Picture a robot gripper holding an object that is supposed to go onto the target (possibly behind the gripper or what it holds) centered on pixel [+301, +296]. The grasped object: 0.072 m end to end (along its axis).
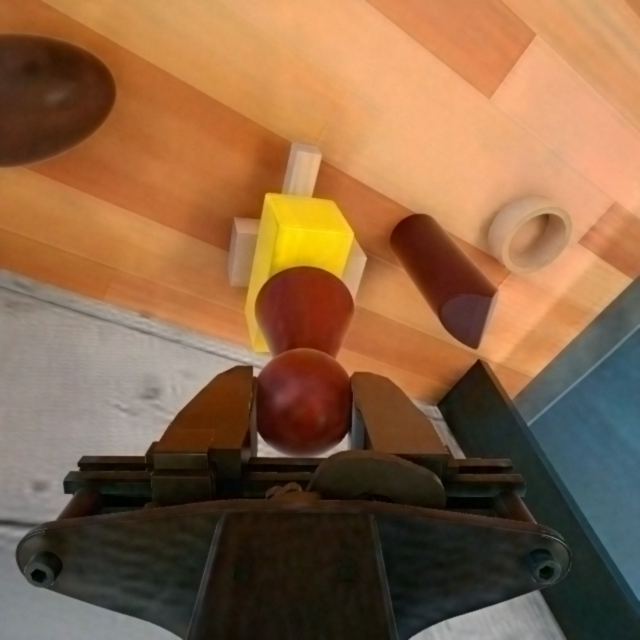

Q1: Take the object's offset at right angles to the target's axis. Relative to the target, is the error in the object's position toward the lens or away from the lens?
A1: Away from the lens
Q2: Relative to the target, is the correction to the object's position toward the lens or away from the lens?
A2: Toward the lens
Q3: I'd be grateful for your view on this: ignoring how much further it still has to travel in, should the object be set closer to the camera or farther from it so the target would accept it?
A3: closer
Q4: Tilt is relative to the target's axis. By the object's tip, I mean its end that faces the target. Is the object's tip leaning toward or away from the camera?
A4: It's leaning away from the camera.
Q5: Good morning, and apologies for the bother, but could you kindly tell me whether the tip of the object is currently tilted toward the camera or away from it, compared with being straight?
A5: Away
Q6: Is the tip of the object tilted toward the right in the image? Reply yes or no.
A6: yes
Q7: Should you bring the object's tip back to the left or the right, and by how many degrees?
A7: The left, 9.9°
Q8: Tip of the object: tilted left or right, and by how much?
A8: Right by 9.9°
